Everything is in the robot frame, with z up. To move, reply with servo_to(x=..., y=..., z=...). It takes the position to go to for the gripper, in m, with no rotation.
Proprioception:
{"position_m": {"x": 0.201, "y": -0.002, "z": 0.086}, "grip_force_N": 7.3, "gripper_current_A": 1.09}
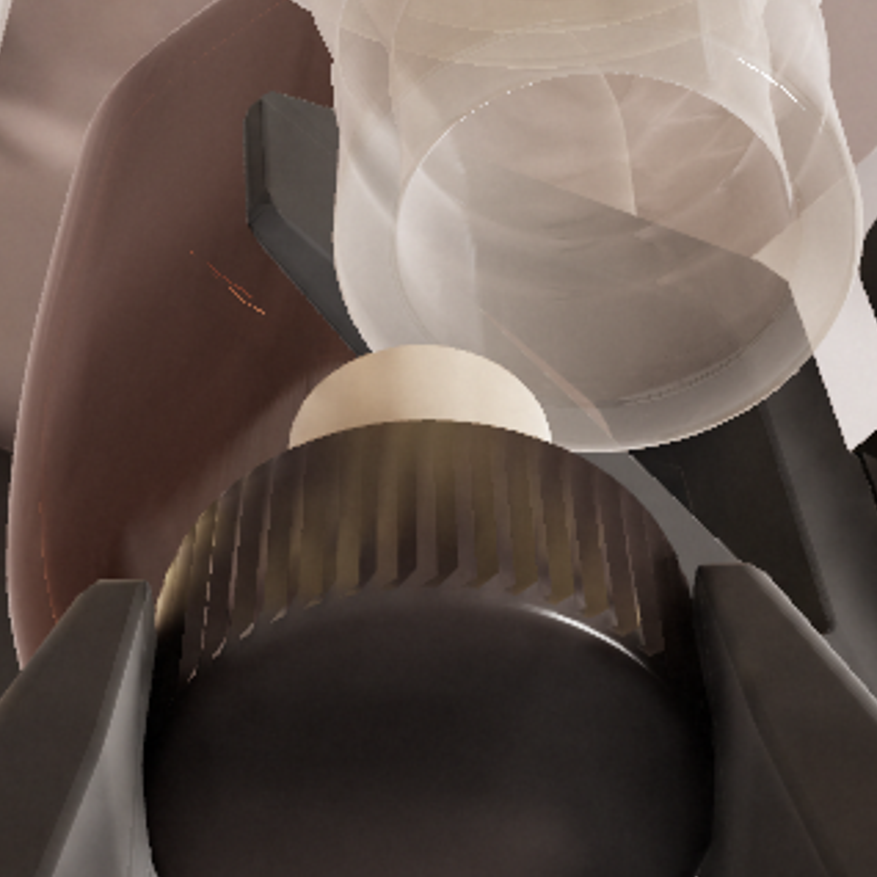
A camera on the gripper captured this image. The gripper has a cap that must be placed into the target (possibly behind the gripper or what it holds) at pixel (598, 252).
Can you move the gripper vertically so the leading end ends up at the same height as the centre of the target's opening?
servo_to(x=0.201, y=-0.002, z=0.085)
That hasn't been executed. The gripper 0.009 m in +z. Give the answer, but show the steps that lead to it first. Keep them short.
Now at {"x": 0.201, "y": -0.002, "z": 0.086}
Move by {"x": 0.000, "y": 0.000, "z": 0.009}
x: 0.201 + 0.000 = 0.201
y: -0.002 + 0.000 = -0.002
z: 0.086 + 0.009 = 0.095
Answer: servo_to(x=0.201, y=-0.002, z=0.095)
